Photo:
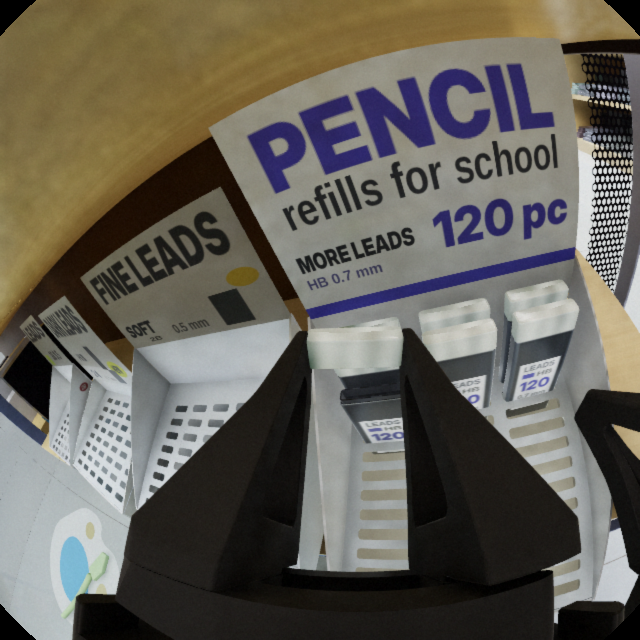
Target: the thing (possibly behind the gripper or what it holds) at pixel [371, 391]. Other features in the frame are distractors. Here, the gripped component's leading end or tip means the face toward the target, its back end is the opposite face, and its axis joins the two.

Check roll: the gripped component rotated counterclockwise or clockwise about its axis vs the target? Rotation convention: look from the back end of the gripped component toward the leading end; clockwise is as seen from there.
Counterclockwise
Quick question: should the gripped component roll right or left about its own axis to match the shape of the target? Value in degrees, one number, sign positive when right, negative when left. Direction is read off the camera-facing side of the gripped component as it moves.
-6.2
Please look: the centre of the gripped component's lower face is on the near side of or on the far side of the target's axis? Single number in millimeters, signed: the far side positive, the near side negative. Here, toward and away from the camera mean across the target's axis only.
-9.4
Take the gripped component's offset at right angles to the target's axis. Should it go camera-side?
No.
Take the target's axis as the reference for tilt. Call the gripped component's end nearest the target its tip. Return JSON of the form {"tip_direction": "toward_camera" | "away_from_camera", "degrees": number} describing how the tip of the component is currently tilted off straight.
{"tip_direction": "toward_camera", "degrees": 6.1}
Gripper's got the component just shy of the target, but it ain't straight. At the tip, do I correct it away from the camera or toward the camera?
Away
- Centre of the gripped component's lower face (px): [355, 361]
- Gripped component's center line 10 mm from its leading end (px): [354, 337]
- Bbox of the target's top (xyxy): [339, 381, 405, 400]
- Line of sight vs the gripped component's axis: 51.5°
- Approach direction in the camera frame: [0.37, 0.72, 0.59]
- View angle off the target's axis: 36.6°
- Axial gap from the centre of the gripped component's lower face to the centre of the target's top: 32.6 mm
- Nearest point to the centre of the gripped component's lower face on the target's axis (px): [350, 343]
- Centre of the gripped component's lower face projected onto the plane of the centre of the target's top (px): [376, 408]
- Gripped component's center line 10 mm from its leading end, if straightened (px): [346, 342]
